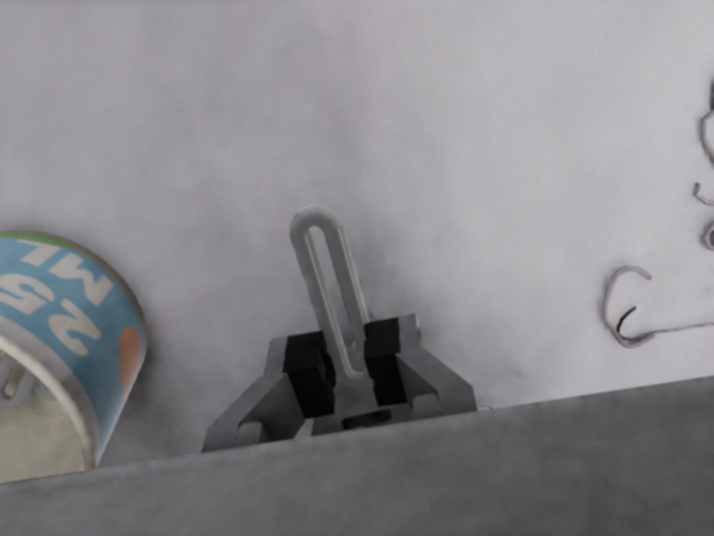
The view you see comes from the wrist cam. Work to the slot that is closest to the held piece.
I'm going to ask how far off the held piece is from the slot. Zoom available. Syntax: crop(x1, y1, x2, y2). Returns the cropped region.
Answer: crop(210, 200, 470, 460)
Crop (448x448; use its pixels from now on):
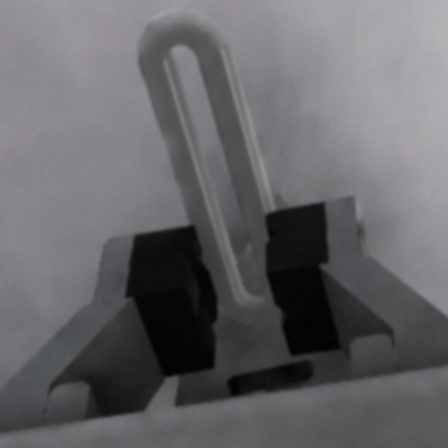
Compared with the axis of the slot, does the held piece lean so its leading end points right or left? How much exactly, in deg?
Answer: 3° left
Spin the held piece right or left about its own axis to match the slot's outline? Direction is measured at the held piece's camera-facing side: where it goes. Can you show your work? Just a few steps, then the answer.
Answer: Across its leading end, its midline runs from (240, 323) to (285, 321)
Matched to the slot, that would run from (240, 326) to (286, 318)
So it's rolled about 10° left
Final answer: Right
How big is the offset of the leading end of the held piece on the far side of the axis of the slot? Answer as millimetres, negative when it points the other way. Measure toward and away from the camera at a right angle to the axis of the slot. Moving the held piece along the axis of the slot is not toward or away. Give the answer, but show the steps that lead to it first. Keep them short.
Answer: Leading end at (263, 322), slot at (269, 377)
Gap along the axis ≈ 7.9 mm
Pushed straight in, it lands at (276, 357)
Its miss has a component of 16.5 px away from the camera
Scale that way ≈ 3.57 px/mm
Offset = 16.5 / 3.57 = 4.6 mm
Final answer: 4.6
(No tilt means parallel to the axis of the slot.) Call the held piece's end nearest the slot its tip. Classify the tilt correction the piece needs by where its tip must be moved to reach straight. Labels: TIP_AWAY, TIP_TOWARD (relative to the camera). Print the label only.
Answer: TIP_TOWARD
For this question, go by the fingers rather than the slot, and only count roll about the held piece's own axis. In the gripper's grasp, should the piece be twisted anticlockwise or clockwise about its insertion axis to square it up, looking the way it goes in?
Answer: Anticlockwise
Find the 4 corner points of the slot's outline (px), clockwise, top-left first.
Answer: (227, 377), (313, 358), (314, 379), (225, 397)
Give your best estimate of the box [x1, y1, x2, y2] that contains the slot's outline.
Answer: [225, 358, 314, 397]
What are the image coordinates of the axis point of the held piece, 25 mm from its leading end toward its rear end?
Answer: (229, 206)
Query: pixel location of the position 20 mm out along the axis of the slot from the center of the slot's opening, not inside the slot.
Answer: (234, 284)
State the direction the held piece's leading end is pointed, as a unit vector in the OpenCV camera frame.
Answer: [0.22, 0.84, 0.49]
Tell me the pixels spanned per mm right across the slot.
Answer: 5.9
